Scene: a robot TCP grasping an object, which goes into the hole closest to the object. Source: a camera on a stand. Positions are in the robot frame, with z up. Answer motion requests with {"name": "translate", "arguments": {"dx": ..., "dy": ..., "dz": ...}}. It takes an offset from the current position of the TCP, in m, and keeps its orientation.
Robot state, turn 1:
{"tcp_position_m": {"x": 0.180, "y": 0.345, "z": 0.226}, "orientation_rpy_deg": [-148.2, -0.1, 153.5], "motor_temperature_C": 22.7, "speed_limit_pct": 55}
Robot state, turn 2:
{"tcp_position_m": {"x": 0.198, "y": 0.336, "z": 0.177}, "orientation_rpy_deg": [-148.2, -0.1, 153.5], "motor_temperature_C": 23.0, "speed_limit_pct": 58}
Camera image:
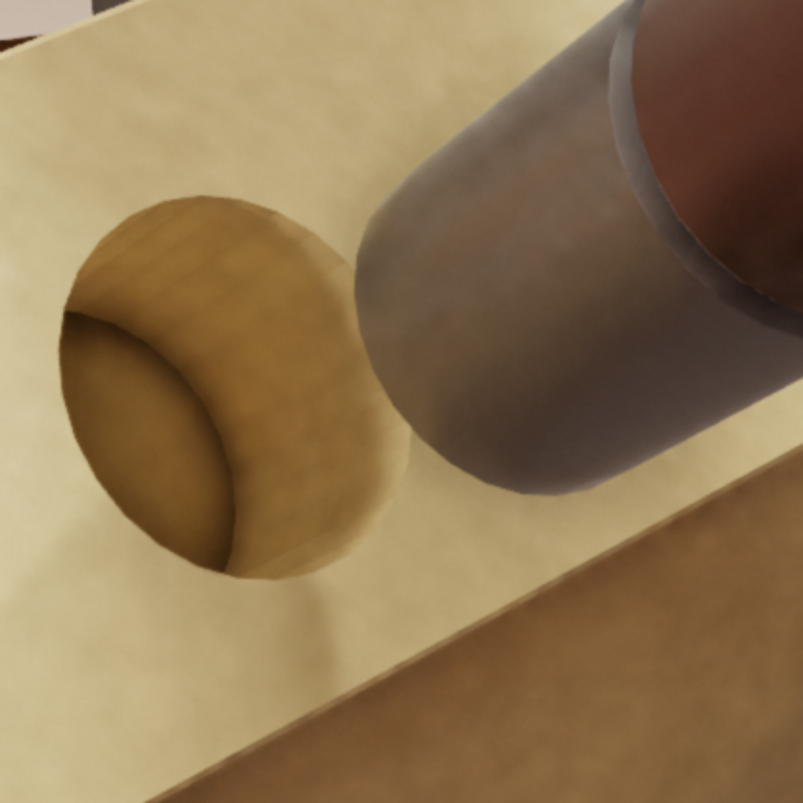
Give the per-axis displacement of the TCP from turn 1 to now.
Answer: {"x": 0.018, "y": -0.009, "z": -0.049}
